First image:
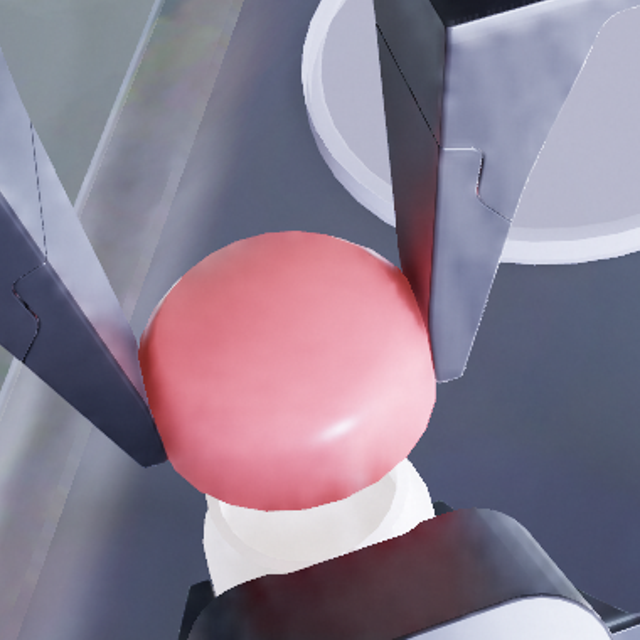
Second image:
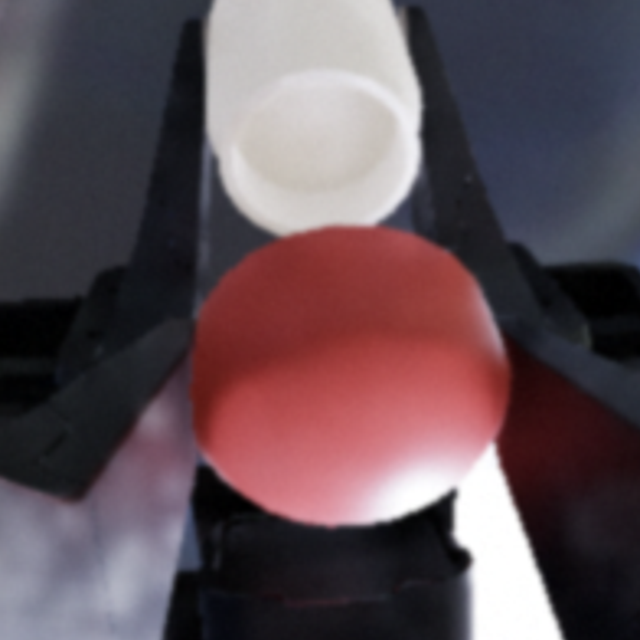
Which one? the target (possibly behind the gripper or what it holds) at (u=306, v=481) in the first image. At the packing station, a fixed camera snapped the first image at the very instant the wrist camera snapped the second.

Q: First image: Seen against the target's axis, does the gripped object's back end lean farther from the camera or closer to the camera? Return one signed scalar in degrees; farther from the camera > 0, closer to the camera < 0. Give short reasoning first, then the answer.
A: If it were straight, the gripped object would be seen about 35° from end-on
It's seen about 40° from end-on
Its back end leans 40 - 35 = 5° farther from the camera, so its leading end points closer to the camera
Answer: 5
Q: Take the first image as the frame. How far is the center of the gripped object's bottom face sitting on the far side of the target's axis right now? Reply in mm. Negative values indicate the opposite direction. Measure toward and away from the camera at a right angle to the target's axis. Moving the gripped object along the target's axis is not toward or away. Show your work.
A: The first image: leading end at (294, 394), target at (306, 481)
The second image: leading end at (343, 353), target at (320, 161)
Let g be the gap along the axis, d the offset away from the first image's camera, and s the offset to the right in the first image
s ≈ 1.2 mm
In the first image it looks 12.8 mm out along the axis: 0.53 g + 0.85 d = 12.8
In the second image it looks 26.6 mm out along the axis: 0.55 g - 0.82 d + 0.16 s = 26.6
Solving: g = 36.5 mm, d = -7.7 mm
Answer: -7.7
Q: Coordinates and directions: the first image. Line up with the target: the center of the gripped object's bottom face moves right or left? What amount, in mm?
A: 1.2 mm left
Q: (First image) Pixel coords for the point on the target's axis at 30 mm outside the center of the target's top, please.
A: (282, 379)
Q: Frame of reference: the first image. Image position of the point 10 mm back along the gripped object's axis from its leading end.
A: (282, 350)
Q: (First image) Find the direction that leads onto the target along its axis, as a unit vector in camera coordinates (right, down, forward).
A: [0.15, 0.62, 0.77]
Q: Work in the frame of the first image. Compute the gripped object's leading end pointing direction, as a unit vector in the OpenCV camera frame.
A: [0.18, 0.69, 0.71]
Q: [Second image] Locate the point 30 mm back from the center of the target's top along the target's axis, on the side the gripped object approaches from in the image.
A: (336, 279)
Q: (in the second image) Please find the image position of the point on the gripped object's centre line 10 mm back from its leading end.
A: (350, 403)
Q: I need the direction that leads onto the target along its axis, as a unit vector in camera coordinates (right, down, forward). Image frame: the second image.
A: [-0.06, -0.65, 0.76]
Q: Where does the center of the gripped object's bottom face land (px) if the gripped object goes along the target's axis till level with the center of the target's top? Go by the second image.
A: (323, 198)
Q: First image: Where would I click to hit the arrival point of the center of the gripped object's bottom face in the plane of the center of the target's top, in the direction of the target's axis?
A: (323, 518)
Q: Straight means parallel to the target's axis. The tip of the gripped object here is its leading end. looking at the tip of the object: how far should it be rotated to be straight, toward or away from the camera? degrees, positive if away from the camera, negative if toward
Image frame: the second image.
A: -6°
